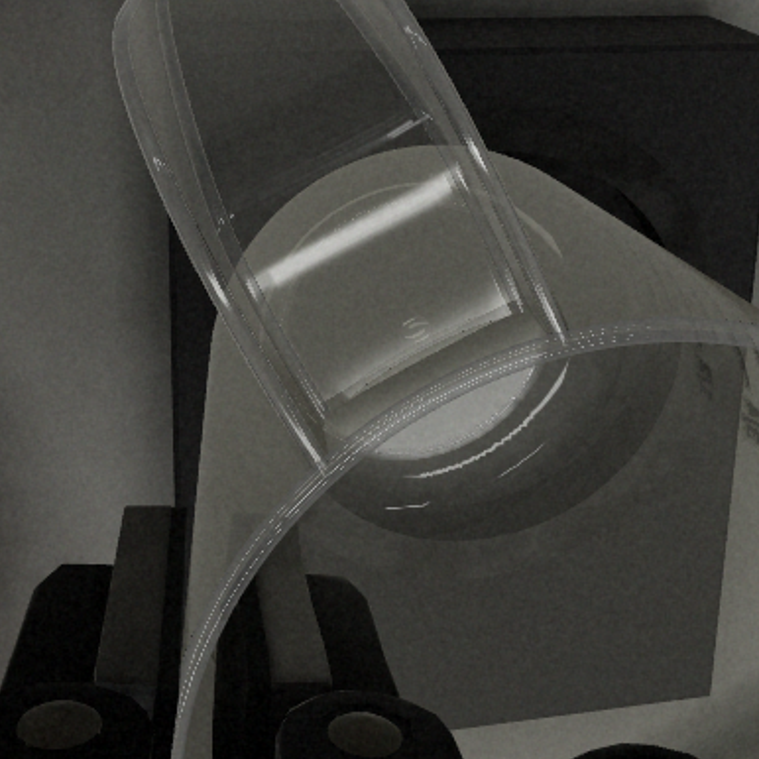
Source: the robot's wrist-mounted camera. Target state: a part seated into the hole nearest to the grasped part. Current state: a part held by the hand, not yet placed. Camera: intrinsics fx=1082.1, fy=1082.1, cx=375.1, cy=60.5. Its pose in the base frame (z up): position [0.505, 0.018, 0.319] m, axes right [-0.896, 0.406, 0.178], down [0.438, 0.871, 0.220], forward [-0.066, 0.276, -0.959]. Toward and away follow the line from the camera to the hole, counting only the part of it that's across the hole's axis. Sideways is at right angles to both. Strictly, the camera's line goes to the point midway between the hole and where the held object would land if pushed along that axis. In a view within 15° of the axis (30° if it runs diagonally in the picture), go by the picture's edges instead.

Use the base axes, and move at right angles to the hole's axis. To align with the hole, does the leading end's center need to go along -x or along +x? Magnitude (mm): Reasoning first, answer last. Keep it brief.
Move right ≈ 8.3 mm, along [-1.00, -0.03, 0.00]
Move to the far side ≈ 12.3 mm, along [-0.03, 1.00, 0.00]
x: 8.3 × -1.0 + 12.3 × -0.03 = -8.7 mm
=> -x, 8.7 mm
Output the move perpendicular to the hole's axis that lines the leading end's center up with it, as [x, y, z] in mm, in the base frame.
[-8.7, 12.0, 0.0]
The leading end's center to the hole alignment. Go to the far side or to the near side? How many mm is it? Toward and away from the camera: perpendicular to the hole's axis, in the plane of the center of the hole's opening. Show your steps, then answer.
Leading end at (414, 326), hole at (484, 354)
Gap along the axis ≈ 2.3 mm
Pushed straight in, it lands at (411, 320)
Its miss has a component of 64.0 px to the near side
Scale that way ≈ 5.22 px/mm
Offset = 64.0 / 5.22 = 12.3 mm
=> Far side, 12.3 mm
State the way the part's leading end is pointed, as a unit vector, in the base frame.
[0.01, 0.01, -1.00]
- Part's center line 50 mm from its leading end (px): (504, 508)
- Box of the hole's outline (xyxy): [272, 151, 682, 540]
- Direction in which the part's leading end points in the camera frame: [-0.18, -0.21, 0.96]
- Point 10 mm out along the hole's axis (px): (501, 383)
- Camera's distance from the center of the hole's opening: 19.4 cm
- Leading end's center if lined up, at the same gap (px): (488, 360)
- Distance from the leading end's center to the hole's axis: 14.8 mm
